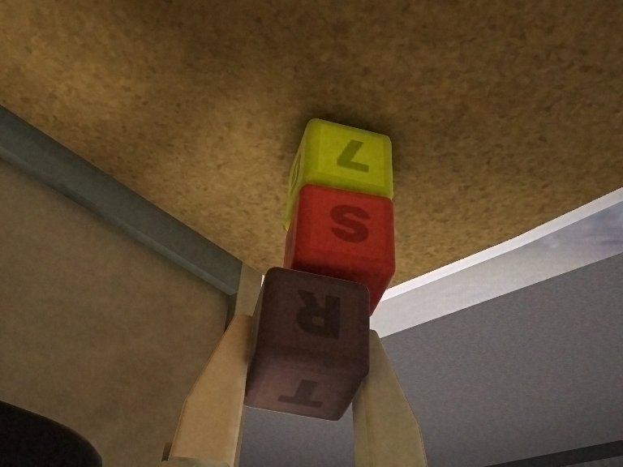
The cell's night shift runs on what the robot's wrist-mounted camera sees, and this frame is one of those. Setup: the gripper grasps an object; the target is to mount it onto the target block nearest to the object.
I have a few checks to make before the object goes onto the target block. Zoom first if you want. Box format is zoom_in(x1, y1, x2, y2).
zoom_in(210, 170, 460, 420)
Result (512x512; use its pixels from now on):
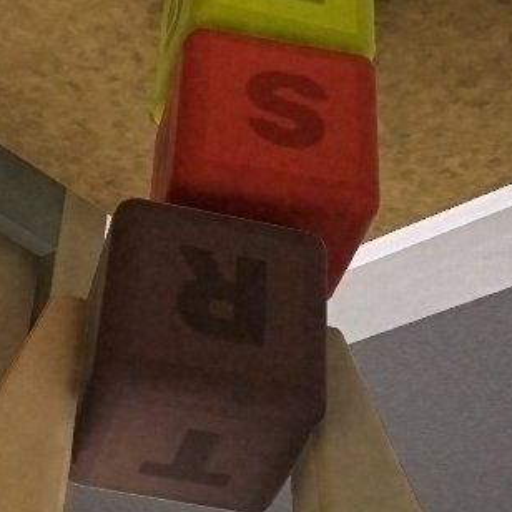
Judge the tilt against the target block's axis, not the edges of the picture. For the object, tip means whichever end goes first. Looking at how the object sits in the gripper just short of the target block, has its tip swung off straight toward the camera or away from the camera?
Its tip has swung 5° away from the camera.
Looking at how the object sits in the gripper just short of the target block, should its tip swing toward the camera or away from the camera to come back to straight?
Its tip should swing 5° toward the camera.
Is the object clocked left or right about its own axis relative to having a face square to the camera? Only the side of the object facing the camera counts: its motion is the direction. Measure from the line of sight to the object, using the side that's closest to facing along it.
right
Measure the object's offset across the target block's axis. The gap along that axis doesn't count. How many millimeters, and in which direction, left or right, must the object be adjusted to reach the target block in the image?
9.0 mm, right
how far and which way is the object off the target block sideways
9.0 mm left
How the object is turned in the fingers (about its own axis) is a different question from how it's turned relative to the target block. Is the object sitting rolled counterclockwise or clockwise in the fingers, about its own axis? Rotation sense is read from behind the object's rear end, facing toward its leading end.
clockwise
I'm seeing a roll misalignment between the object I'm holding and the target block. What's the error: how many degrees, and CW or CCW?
2° CW
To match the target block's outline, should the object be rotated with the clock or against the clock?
against
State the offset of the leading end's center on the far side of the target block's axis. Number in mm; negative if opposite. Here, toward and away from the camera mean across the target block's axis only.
-0.4
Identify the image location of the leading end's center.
(201, 268)
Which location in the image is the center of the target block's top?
(256, 252)
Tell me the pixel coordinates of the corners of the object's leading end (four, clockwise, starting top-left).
(122, 187), (327, 228), (270, 340), (86, 305)
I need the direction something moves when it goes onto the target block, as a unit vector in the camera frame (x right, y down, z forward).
[0.05, -0.79, 0.61]
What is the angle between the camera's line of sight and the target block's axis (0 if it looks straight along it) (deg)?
57°
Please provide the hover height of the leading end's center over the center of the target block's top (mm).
4.1 mm
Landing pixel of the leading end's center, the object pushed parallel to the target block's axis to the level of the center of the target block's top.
(202, 248)
